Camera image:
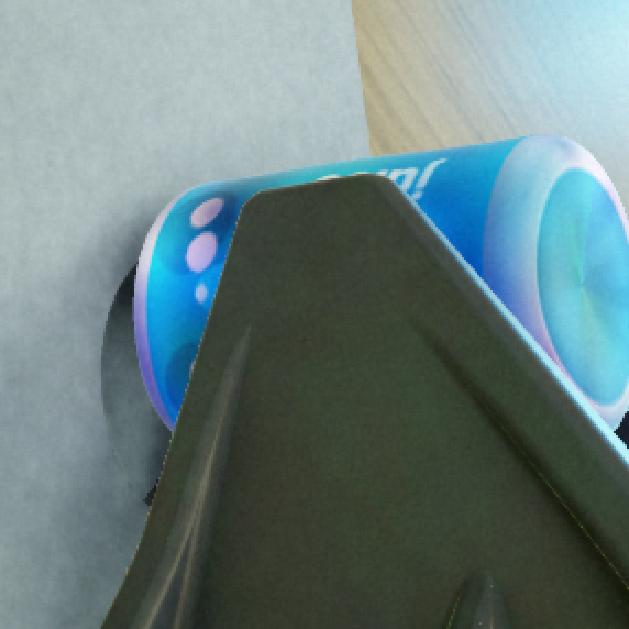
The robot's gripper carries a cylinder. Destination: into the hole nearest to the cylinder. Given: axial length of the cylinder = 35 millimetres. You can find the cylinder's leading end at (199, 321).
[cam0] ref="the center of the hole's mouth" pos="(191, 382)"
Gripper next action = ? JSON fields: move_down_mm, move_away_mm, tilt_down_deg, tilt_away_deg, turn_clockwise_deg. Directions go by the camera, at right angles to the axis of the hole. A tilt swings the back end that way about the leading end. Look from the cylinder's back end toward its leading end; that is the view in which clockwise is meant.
{"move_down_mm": 5.0, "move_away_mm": 2.4, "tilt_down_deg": -1, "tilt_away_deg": 0, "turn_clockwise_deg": 0}
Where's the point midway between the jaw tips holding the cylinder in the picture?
(399, 245)
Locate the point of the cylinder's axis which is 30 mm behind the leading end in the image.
(530, 294)
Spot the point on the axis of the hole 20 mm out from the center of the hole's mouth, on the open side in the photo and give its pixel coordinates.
(393, 366)
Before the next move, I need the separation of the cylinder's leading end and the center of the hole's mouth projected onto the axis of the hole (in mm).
3.3 mm
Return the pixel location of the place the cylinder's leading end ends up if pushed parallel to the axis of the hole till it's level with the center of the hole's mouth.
(169, 324)
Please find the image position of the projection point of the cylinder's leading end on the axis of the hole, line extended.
(222, 379)
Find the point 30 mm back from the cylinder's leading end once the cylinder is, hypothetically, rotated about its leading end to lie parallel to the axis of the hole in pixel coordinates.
(530, 285)
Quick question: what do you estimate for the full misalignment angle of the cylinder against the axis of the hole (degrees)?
1°
